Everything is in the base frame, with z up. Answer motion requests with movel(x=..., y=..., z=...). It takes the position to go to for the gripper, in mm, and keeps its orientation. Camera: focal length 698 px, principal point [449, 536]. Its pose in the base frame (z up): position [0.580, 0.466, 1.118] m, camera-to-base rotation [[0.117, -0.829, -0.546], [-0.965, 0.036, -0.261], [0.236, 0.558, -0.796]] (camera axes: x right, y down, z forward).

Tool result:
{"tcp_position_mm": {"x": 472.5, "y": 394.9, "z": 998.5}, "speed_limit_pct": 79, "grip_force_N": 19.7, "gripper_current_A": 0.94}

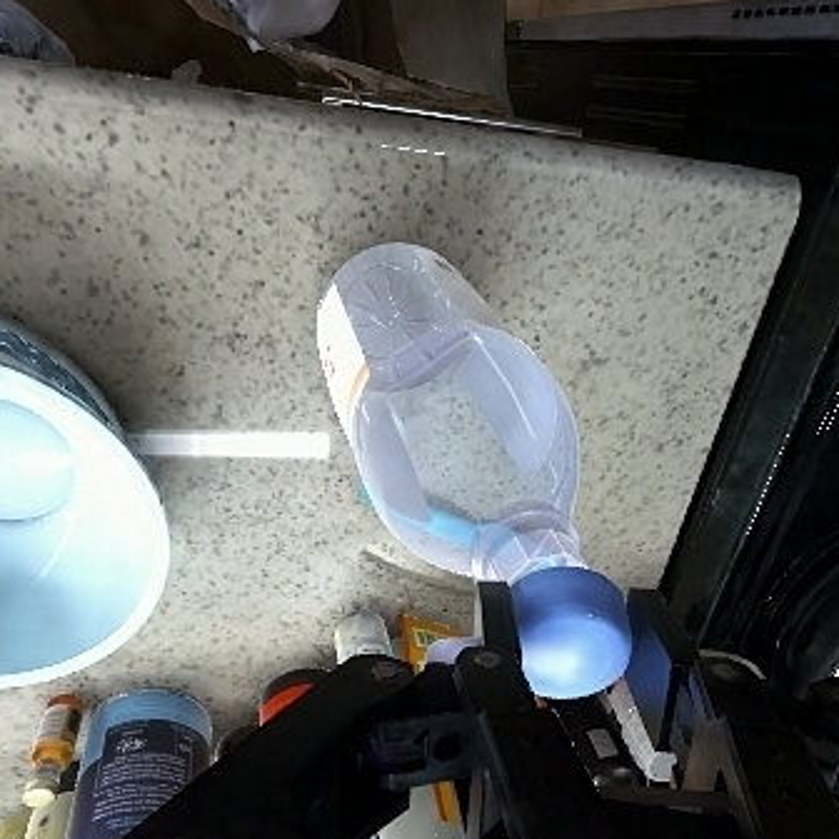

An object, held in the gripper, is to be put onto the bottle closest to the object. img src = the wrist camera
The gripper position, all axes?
{"x": 472.5, "y": 394.9, "z": 998.5}

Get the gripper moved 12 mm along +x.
movel(x=484.5, y=394.9, z=998.5)

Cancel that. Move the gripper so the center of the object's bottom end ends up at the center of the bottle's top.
movel(x=469.5, y=393.8, z=985.9)
